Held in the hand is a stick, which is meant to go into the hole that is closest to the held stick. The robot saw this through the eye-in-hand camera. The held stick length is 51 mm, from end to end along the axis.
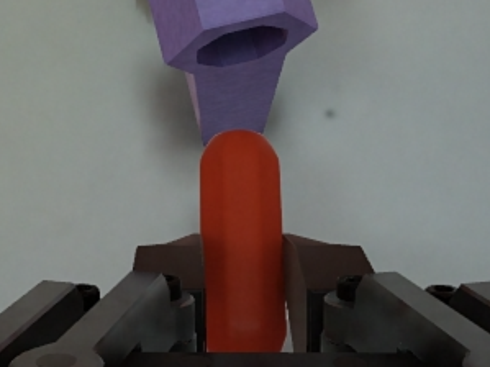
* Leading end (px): (238, 139)
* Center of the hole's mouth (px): (242, 47)
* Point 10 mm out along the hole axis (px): (253, 88)
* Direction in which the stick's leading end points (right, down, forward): [0.02, -0.90, 0.44]
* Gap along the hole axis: 16.7 mm
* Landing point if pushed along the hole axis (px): (220, 72)
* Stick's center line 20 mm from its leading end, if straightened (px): (261, 224)
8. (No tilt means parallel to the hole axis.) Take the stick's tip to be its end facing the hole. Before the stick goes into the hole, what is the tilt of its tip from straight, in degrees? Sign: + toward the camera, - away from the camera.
-8°
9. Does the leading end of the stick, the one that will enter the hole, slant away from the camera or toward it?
away
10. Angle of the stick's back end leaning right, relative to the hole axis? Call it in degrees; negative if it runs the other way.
-12
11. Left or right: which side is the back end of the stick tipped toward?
Left
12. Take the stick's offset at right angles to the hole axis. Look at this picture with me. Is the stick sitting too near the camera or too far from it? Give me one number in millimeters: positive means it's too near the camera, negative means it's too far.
-12.8 mm
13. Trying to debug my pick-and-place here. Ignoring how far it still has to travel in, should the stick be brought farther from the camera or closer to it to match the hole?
Closer
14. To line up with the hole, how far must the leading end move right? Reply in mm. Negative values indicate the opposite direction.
6.2
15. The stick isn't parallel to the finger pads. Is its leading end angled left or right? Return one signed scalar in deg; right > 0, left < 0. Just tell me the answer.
0
